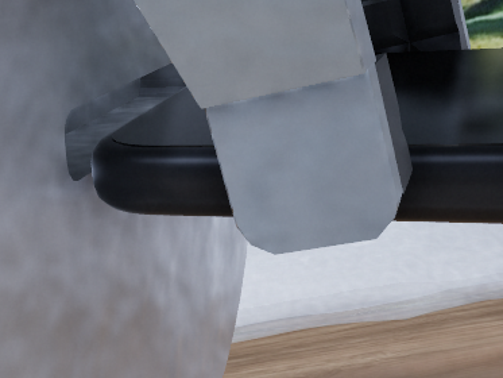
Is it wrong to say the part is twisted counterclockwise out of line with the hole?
No

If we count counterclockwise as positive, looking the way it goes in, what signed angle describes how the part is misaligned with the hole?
1.5°

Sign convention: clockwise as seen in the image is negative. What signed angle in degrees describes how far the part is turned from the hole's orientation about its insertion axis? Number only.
1.5

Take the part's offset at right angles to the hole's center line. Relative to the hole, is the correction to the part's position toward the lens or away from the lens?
Away from the lens

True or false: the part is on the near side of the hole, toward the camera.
True

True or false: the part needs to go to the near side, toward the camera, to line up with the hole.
False

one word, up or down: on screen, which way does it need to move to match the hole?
up

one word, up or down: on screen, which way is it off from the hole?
down

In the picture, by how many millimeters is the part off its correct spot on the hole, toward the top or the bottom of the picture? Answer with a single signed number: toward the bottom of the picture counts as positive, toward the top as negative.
+3.8 mm
